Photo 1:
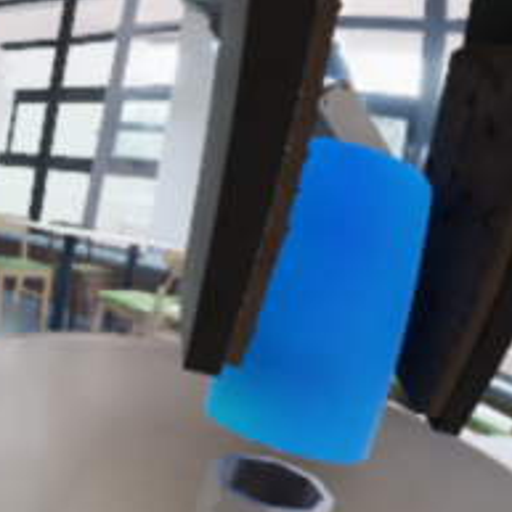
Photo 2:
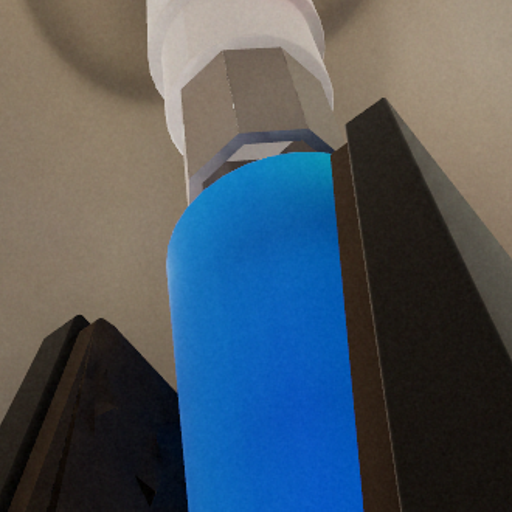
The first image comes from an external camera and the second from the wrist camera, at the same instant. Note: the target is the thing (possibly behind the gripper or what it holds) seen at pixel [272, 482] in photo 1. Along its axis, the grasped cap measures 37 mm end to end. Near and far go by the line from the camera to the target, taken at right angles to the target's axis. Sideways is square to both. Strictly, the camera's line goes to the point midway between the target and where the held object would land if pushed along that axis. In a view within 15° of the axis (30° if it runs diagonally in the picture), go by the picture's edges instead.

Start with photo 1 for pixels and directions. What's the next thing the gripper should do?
Swing the grasped cap's tail end 5.4° to the near side, pivoting on its leading end. Then slide it straight on.
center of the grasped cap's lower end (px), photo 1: (285, 430)
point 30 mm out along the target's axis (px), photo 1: (331, 273)
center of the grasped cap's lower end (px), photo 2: (288, 246)
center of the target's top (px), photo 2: (272, 201)
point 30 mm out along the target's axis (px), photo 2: (328, 437)
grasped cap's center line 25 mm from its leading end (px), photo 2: (351, 485)
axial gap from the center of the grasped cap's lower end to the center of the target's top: 8 mm
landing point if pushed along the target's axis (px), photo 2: (277, 199)
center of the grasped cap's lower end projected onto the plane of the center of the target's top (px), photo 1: (269, 481)
